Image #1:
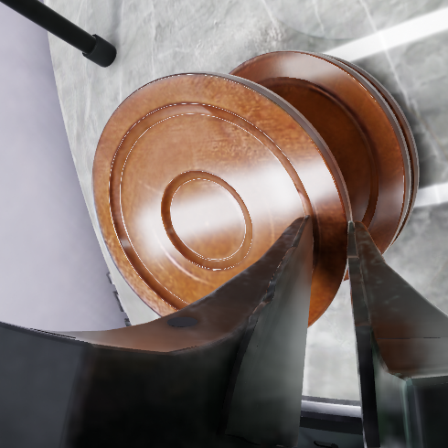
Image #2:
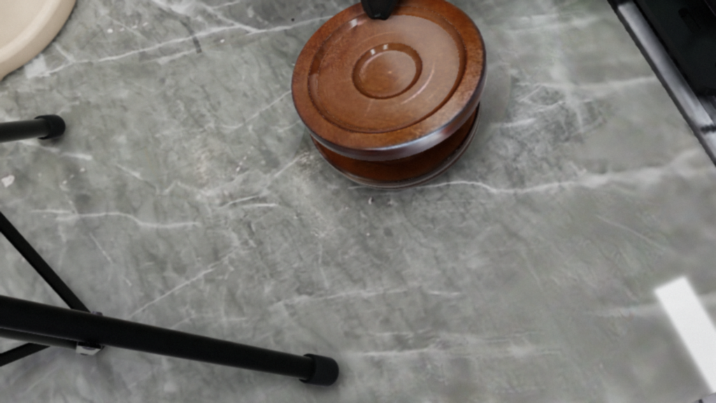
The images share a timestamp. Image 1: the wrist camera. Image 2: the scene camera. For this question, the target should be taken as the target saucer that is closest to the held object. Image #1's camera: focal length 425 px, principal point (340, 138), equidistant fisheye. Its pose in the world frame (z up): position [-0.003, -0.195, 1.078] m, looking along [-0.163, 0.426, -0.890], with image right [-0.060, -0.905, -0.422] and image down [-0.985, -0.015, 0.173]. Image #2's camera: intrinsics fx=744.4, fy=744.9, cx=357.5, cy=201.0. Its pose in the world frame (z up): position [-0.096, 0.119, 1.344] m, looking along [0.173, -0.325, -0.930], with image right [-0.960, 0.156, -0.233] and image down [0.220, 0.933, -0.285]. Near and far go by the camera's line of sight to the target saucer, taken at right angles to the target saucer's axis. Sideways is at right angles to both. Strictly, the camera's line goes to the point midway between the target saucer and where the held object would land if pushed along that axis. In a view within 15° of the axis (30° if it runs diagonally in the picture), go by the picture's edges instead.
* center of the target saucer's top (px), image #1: (286, 175)
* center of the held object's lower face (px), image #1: (214, 214)
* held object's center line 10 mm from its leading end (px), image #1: (201, 224)
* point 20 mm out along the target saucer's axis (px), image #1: (260, 186)
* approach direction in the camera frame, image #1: [0.42, -0.17, 0.89]
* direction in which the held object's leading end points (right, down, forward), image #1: [0.21, -0.19, 0.96]
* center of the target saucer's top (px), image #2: (390, 98)
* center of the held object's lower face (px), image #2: (389, 79)
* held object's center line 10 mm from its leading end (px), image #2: (386, 68)
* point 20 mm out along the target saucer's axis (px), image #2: (383, 84)
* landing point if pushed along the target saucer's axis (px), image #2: (402, 108)
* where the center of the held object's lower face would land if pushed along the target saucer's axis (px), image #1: (271, 187)
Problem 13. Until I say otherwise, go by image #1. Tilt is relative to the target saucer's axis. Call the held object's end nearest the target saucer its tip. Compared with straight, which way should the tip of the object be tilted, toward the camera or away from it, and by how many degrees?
Toward the camera, 11°
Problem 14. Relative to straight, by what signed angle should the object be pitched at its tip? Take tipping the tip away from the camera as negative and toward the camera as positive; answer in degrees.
+11°
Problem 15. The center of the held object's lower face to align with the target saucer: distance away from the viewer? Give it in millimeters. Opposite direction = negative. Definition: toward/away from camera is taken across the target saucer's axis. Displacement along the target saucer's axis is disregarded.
-10.7
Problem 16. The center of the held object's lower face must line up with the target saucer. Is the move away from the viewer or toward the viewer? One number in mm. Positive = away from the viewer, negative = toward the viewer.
-10.7
